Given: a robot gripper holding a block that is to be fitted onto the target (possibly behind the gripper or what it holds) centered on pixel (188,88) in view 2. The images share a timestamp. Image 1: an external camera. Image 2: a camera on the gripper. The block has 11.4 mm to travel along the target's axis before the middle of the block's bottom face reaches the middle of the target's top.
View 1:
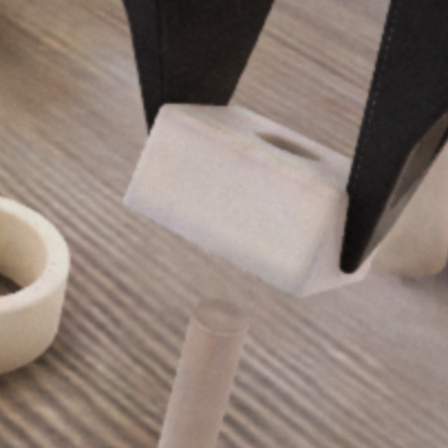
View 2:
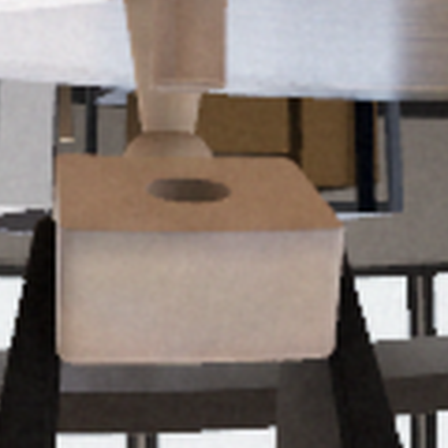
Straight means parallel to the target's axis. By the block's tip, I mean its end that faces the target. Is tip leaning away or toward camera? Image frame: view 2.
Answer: toward
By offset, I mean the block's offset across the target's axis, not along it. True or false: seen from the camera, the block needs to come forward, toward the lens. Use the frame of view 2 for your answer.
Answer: True
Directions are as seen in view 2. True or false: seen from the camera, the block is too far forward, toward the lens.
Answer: False
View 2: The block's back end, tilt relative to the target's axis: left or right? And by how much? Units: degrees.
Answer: 2° left
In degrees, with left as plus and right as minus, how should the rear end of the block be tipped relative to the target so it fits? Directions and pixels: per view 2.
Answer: -2°
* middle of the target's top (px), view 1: (221, 315)
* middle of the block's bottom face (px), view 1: (245, 242)
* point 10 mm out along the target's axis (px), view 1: (235, 261)
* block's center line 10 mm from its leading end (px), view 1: (272, 180)
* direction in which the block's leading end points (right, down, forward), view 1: [-0.38, 0.91, 0.18]
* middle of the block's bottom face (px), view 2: (189, 190)
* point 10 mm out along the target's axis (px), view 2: (188, 175)
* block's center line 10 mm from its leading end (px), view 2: (185, 270)
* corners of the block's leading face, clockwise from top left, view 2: (55, 153), (291, 157), (350, 228), (58, 228)
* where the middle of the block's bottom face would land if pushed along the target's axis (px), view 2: (189, 92)
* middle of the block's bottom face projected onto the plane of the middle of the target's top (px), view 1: (229, 304)
